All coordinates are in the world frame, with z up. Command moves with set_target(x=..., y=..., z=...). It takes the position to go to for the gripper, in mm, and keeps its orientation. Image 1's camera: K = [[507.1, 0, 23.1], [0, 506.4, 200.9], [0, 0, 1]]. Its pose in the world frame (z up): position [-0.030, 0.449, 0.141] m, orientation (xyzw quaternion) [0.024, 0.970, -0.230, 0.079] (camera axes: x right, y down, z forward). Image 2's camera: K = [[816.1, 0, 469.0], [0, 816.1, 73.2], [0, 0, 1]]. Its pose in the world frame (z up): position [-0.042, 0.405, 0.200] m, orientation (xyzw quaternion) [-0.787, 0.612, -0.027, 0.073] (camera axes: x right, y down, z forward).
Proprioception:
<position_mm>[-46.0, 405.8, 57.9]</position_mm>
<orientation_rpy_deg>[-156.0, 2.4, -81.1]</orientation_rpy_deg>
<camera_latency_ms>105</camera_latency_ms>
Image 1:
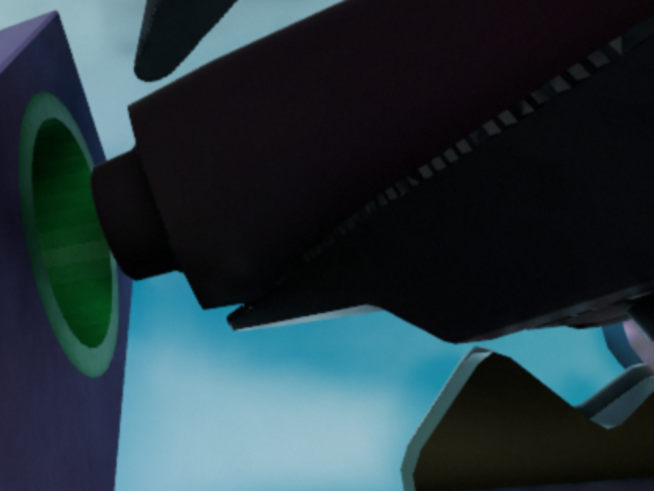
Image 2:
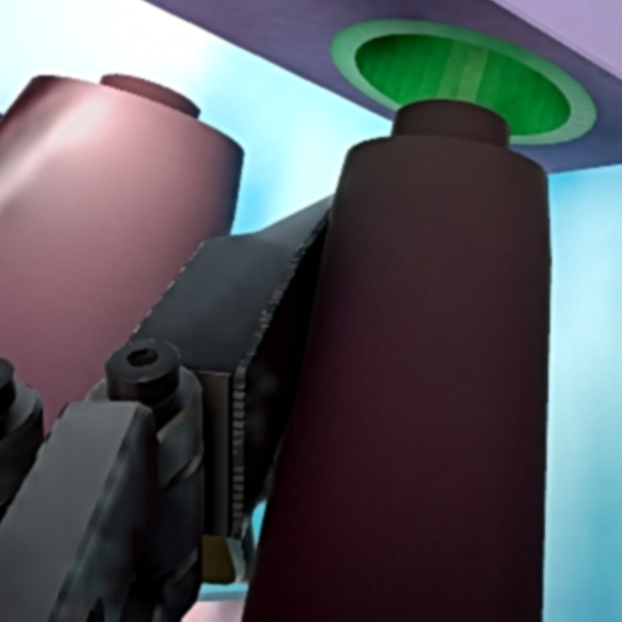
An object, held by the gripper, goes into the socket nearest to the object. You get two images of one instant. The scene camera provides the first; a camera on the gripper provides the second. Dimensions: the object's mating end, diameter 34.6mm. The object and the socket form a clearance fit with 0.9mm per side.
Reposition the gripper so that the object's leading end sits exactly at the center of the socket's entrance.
set_target(x=-41.0, y=405.7, z=56.6)
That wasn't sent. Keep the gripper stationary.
set_target(x=-46.0, y=405.8, z=57.9)
